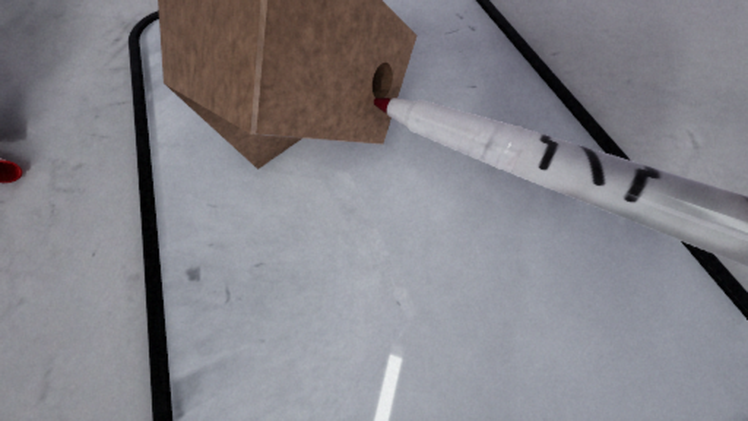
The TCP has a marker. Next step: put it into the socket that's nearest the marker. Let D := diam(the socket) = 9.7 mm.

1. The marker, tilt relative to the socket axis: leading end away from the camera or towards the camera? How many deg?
away, 1°
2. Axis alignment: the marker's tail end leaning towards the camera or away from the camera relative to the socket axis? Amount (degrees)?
towards, 1°
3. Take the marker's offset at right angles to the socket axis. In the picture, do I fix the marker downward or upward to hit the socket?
Fix it upward in the picture.
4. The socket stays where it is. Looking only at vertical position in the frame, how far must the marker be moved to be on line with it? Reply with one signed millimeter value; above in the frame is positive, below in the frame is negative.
+5.5 mm
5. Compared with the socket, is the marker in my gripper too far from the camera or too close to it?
It's too close to the camera.
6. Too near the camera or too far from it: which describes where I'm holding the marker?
Too near the camera.
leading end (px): (374, 101)
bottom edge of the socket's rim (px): (378, 99)
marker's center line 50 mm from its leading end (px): (567, 168)
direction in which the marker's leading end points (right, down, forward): [-0.76, -0.47, 0.44]
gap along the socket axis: 0.8 mm
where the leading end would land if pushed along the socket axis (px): (372, 100)
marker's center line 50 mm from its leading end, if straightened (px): (569, 165)
